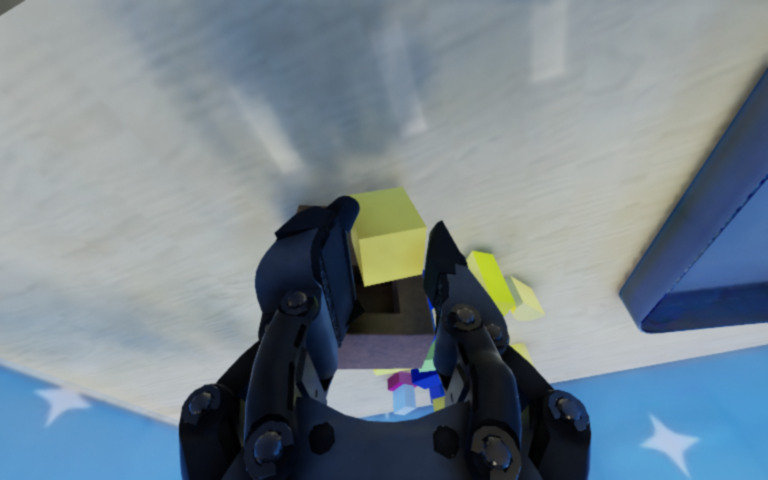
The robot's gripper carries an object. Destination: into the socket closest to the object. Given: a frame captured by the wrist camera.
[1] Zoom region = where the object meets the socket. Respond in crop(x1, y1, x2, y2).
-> crop(270, 180, 450, 360)
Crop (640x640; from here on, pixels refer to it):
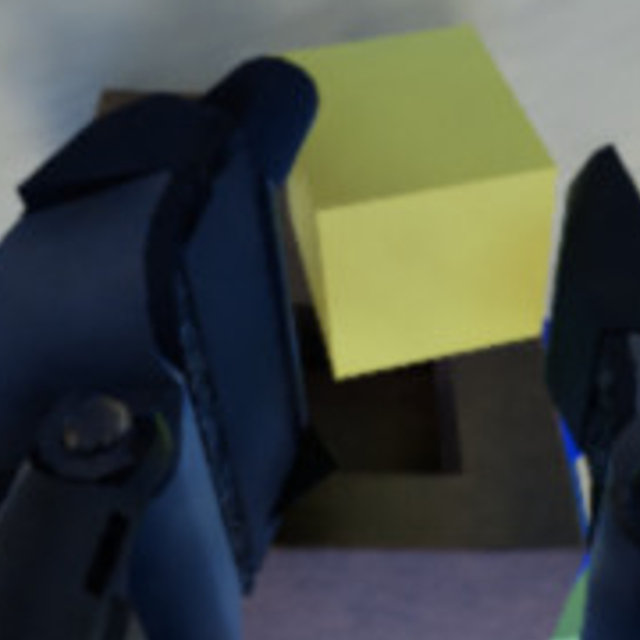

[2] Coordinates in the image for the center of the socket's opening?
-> (362, 383)

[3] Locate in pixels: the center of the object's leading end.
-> (408, 272)

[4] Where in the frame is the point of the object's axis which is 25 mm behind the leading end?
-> (404, 128)

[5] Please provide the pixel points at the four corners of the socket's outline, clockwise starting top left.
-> (273, 303), (444, 307), (463, 474), (263, 472)

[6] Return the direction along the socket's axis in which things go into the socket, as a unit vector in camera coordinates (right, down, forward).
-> [-0.10, 0.75, 0.66]

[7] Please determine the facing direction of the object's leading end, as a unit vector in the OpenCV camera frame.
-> [0.02, 0.74, 0.67]

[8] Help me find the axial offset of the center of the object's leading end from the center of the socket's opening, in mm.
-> 24 mm

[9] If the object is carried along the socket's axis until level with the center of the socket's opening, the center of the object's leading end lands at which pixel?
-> (392, 382)

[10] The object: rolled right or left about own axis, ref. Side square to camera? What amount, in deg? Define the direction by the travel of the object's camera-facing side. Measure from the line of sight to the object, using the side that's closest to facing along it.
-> right, 14°

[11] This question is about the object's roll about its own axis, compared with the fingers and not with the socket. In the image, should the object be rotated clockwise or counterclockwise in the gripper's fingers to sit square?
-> clockwise

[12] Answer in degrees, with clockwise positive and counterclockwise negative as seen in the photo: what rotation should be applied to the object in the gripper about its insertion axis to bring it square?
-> +17°

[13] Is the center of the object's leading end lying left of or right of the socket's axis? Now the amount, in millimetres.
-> right, 5 mm

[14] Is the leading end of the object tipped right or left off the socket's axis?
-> right

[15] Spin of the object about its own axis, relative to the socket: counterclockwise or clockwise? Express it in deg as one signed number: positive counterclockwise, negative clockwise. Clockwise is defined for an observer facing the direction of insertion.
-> 12

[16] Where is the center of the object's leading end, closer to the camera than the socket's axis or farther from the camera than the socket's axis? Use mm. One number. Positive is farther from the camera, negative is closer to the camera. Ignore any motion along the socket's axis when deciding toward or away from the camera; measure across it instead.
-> 1
